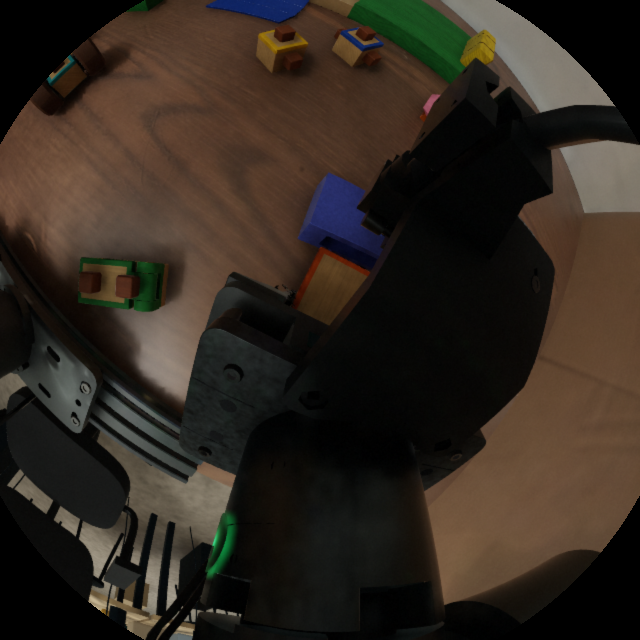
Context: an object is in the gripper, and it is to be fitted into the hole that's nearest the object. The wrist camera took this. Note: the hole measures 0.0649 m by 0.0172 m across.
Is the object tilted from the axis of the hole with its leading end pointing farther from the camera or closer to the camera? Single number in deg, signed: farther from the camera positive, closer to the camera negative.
-0.6
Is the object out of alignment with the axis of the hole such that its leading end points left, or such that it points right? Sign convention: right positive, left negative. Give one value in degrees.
8.9
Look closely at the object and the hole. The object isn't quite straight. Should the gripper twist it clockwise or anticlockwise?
clockwise
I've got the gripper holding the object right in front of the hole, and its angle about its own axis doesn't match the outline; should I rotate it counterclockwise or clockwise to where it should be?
Rotate it 9.6° clockwise.
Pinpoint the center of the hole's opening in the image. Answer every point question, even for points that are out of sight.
(363, 258)
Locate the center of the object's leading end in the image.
(360, 270)
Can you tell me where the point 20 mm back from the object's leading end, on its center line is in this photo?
(348, 296)
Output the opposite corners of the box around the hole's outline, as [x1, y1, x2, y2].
[318, 235, 406, 277]
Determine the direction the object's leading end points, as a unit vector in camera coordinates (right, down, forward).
[0.42, -0.90, 0.11]
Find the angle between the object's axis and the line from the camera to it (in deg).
69.9°
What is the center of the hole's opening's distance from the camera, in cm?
18.0 cm
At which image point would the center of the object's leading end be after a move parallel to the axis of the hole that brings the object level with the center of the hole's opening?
(363, 257)
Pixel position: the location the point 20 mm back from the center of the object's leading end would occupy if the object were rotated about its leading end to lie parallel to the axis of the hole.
(353, 297)
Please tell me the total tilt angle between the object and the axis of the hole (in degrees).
8.9°
